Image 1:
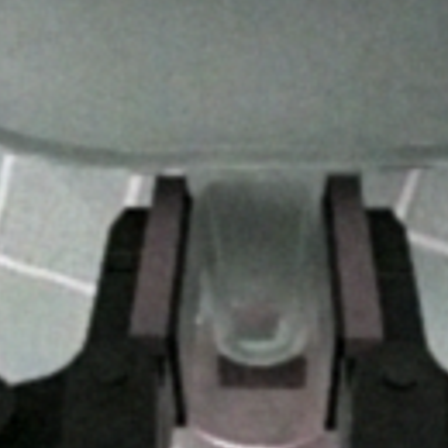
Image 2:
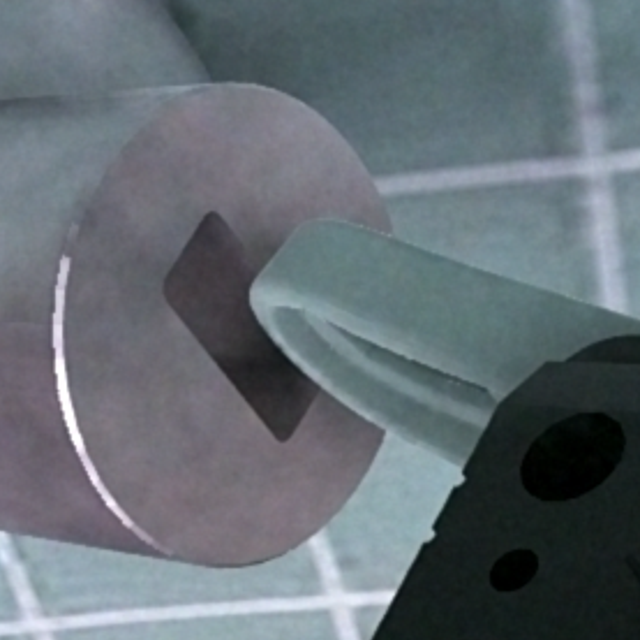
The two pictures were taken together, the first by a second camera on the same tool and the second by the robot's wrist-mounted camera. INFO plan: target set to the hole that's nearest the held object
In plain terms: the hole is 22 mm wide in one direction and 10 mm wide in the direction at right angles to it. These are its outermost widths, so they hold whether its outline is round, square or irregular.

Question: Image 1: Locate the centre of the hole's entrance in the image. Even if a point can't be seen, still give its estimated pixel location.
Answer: (261, 371)
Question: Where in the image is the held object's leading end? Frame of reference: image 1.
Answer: (259, 351)
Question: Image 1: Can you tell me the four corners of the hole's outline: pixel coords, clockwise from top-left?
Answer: (216, 353), (307, 355), (307, 389), (213, 387)
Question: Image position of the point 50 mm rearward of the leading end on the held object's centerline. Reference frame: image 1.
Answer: (257, 244)
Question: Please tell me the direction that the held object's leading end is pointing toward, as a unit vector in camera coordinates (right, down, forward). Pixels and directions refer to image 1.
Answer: [0.11, 0.48, 0.87]
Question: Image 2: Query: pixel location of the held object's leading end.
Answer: (290, 298)
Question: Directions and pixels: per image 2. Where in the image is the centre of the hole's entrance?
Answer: (249, 329)
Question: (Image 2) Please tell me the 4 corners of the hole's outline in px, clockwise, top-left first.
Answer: (213, 204), (334, 368), (283, 448), (155, 287)
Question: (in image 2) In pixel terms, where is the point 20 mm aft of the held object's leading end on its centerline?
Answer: (427, 351)
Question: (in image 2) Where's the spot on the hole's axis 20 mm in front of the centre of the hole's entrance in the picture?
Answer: (413, 337)
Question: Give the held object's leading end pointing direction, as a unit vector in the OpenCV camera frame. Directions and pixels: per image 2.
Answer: [-0.59, -0.31, 0.74]
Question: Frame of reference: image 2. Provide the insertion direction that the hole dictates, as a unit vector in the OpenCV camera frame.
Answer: [-0.73, -0.11, 0.67]
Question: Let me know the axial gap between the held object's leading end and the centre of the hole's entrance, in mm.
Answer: 3.3 mm
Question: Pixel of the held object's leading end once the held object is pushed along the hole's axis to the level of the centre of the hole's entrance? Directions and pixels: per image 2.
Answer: (265, 297)
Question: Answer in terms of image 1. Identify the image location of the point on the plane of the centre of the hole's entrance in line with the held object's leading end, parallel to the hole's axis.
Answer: (259, 359)
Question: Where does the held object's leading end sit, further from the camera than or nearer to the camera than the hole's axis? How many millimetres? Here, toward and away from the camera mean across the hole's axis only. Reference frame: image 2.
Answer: Further, 1.9 mm
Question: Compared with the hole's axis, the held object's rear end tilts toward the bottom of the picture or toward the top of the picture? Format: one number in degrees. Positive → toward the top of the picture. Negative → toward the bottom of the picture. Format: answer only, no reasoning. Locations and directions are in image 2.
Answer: -12
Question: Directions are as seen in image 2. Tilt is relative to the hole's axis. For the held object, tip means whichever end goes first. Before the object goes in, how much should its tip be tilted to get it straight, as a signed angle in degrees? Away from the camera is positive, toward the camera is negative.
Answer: -9°
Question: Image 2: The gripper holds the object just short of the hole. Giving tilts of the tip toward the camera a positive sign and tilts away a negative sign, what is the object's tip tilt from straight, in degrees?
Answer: -9°
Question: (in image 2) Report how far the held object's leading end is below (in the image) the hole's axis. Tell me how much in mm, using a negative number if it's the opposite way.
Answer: -3.0
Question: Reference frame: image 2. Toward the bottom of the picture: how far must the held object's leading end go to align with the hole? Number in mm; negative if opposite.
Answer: +3.0
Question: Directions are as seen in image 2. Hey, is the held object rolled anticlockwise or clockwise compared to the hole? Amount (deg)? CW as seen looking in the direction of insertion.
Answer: Anticlockwise, 1°
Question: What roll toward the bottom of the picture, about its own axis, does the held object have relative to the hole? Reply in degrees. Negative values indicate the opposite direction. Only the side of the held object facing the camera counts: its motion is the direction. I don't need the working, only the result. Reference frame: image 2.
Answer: +1
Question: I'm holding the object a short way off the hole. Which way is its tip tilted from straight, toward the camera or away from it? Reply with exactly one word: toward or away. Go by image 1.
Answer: away
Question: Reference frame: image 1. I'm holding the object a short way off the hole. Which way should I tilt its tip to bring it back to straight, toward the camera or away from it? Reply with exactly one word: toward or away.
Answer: toward
